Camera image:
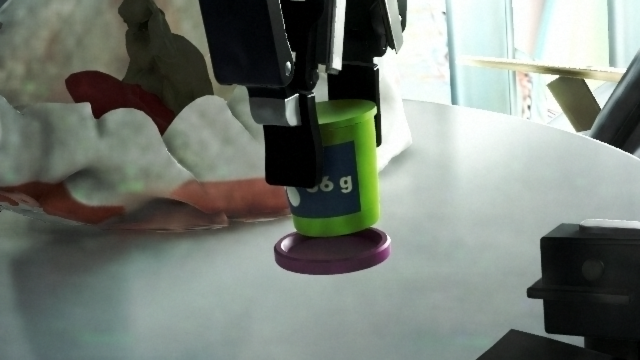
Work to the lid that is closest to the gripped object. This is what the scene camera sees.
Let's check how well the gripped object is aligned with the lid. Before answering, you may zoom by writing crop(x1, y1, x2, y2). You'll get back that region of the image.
crop(220, 40, 460, 280)
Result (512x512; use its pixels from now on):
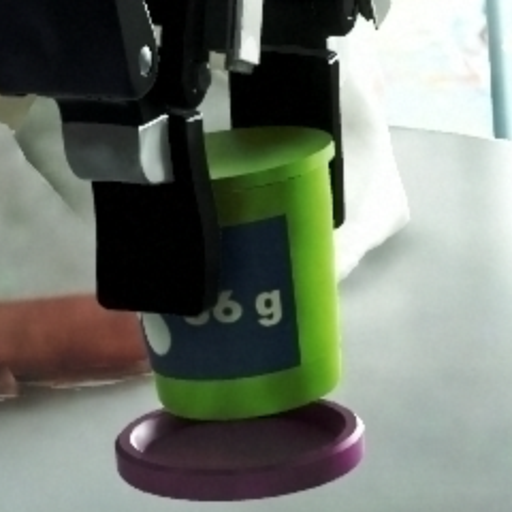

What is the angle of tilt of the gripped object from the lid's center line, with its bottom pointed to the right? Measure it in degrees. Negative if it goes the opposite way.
4

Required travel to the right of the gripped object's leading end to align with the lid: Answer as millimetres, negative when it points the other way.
-2.8

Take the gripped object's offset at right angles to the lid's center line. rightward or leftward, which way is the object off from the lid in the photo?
rightward

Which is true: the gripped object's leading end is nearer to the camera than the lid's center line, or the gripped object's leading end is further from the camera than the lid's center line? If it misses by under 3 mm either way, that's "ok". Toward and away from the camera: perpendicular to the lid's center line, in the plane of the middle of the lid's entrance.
ok

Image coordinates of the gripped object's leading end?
[250, 390]

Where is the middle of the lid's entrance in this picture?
[238, 429]

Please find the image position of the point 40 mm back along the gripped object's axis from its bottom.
[221, 188]

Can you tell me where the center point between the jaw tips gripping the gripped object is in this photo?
[231, 280]

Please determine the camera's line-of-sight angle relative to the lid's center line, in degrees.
73°

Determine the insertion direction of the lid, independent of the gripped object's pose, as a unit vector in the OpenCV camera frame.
[0.07, 0.97, 0.24]

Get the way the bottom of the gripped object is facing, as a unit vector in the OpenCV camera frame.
[0.14, 0.96, 0.23]

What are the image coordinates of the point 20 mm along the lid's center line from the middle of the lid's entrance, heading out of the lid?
[231, 329]

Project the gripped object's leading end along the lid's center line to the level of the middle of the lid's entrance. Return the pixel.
[253, 429]
